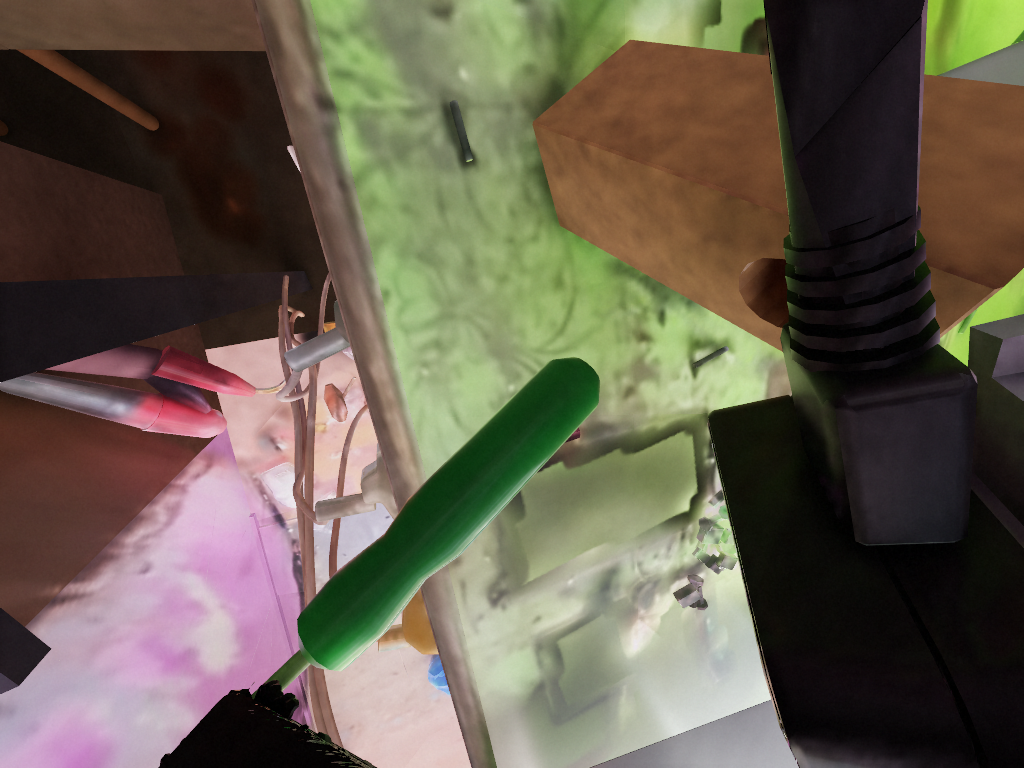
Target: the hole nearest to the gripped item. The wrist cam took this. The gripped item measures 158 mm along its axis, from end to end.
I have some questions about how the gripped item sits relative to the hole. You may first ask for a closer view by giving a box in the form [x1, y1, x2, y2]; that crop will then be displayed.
[340, 130, 910, 700]
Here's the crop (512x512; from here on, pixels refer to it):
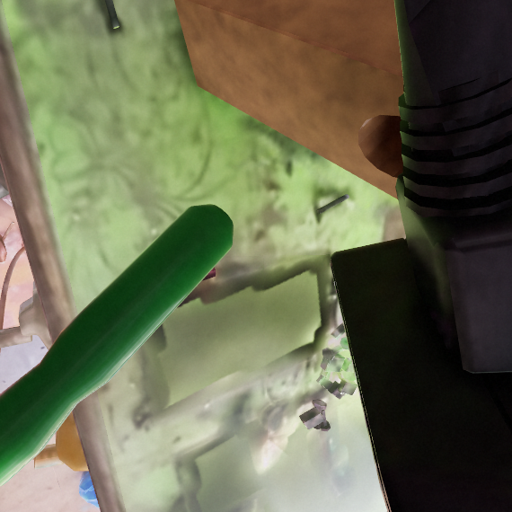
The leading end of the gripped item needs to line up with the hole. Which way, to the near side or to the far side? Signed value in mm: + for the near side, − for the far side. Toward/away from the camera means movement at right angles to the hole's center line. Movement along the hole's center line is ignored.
19
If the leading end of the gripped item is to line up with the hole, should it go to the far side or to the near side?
Near side
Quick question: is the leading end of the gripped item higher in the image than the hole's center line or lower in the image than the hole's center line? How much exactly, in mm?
17 mm higher
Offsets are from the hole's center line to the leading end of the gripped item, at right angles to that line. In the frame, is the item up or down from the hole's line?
It's up from the line in the frame.
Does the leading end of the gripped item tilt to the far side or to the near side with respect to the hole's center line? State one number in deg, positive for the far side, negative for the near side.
13
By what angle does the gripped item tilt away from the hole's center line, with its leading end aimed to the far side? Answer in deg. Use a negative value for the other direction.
13
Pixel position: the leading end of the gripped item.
[219, 217]
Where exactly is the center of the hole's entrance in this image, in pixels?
[395, 149]
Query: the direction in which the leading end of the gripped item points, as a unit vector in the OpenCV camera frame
[0.70, -0.66, 0.28]
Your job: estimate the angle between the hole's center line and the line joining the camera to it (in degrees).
53
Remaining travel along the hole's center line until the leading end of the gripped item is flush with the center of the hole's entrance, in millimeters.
35 mm
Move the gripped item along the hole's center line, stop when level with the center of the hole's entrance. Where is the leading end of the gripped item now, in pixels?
[307, 137]
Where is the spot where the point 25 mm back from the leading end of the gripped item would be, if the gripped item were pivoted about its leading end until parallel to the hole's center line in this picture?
[155, 275]
